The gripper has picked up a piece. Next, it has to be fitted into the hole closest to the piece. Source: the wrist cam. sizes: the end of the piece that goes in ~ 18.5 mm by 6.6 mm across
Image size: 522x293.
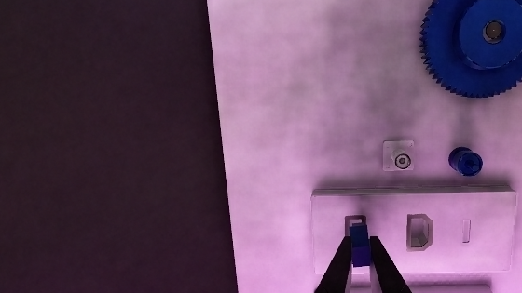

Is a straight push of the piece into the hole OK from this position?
Not yet. Swing the piece's tail end 7° to the far side, pivoting on its leading end. Twist it 6° clockwise, as seen from its tail end. Shift the piece 2.2 mm left. Then slide it straight in.
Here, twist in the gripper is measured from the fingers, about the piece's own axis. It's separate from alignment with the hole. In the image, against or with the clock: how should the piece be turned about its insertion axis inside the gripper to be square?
with the clock
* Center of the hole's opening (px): (355, 234)
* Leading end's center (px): (359, 238)
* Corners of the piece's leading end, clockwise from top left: (352, 223), (363, 222), (367, 253), (355, 255)
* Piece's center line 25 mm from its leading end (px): (361, 256)
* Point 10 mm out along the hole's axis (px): (355, 243)
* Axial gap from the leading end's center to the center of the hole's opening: 5.7 mm
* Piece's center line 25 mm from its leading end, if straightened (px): (361, 262)
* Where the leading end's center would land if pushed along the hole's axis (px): (359, 234)
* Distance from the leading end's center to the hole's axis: 2.2 mm
